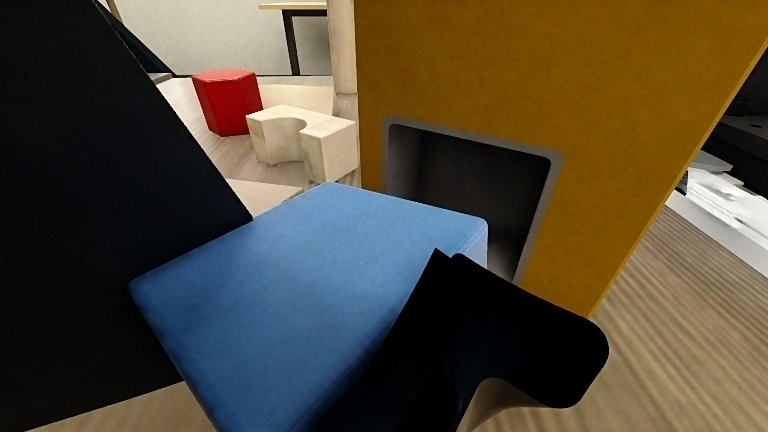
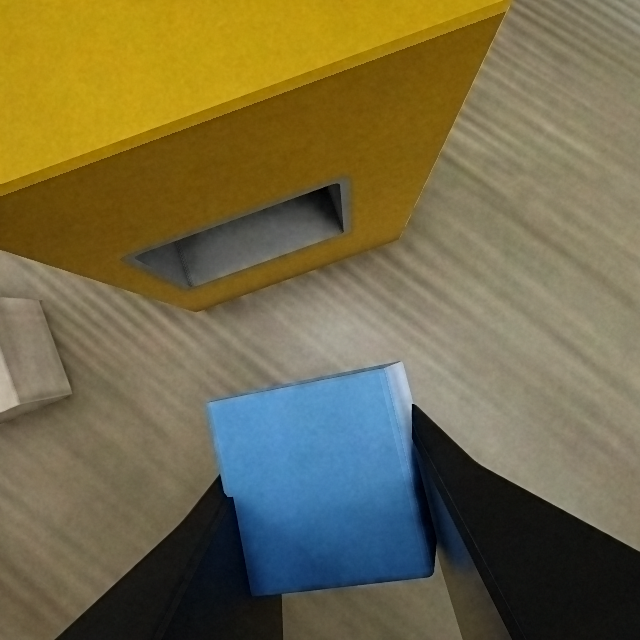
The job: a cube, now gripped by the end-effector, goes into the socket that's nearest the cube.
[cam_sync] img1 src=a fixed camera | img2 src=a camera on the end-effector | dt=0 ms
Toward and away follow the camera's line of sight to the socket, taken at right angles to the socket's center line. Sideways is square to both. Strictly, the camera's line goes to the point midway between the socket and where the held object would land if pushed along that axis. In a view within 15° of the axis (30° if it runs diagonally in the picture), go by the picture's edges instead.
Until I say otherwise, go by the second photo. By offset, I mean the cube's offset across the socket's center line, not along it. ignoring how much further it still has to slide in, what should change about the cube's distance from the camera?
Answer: make it farther

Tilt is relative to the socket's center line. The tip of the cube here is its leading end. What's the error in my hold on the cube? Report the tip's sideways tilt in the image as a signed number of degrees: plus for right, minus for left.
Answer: 8°

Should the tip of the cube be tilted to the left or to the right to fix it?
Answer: The tip should be tilted to the left.

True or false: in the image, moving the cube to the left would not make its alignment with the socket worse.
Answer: True

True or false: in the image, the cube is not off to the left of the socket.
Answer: True
